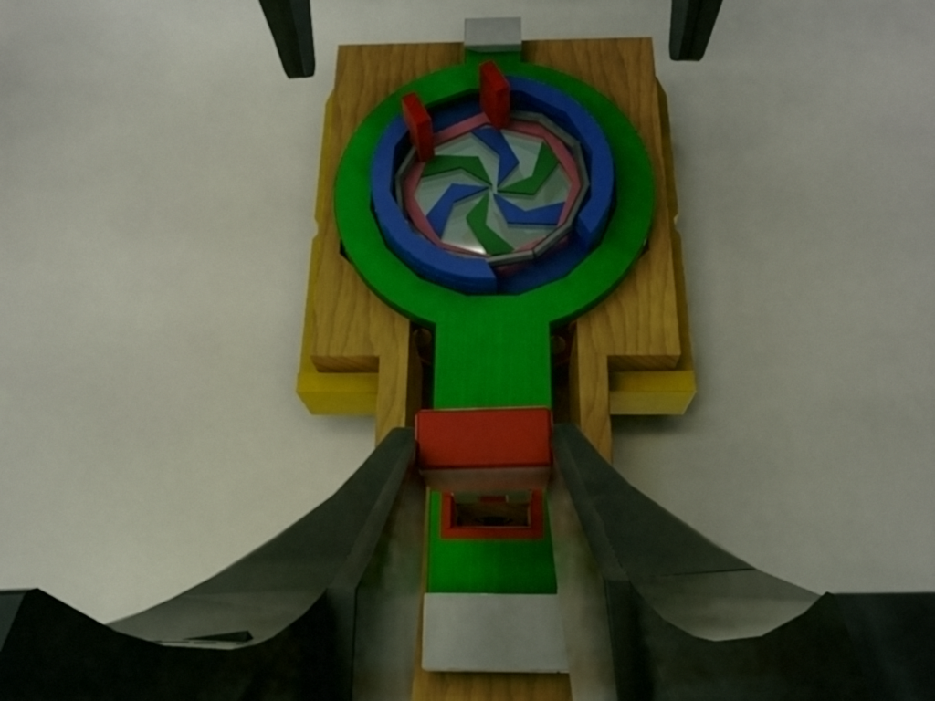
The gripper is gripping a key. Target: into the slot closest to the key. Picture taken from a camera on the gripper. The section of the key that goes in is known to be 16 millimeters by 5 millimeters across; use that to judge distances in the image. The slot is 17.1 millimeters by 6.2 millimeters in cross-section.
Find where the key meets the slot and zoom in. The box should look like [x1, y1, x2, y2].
[400, 390, 600, 590]
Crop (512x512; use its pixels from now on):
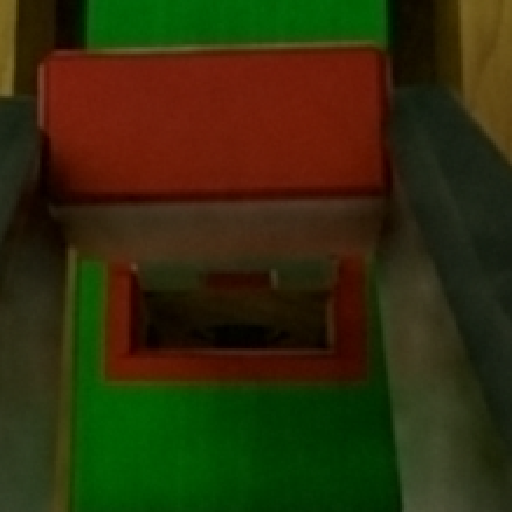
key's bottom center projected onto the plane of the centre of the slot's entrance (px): (241,286)
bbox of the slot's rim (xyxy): [134, 276, 337, 351]
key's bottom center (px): (239,267)
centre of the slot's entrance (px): (235,313)
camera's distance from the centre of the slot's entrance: 19.3 cm
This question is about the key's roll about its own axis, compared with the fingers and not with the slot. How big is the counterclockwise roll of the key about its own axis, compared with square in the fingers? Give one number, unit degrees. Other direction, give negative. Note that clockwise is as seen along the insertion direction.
0.2
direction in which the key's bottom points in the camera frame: [0.06, 0.33, 0.94]
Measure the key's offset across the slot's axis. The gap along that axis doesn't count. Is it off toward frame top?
Yes
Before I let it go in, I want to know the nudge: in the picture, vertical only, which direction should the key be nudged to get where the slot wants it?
Down
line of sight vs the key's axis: 10.0°
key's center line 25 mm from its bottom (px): (229,208)
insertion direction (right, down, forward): [0.05, 0.39, 0.92]
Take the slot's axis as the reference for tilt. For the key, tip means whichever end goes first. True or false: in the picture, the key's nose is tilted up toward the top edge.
True
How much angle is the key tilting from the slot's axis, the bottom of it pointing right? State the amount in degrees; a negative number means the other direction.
0.5
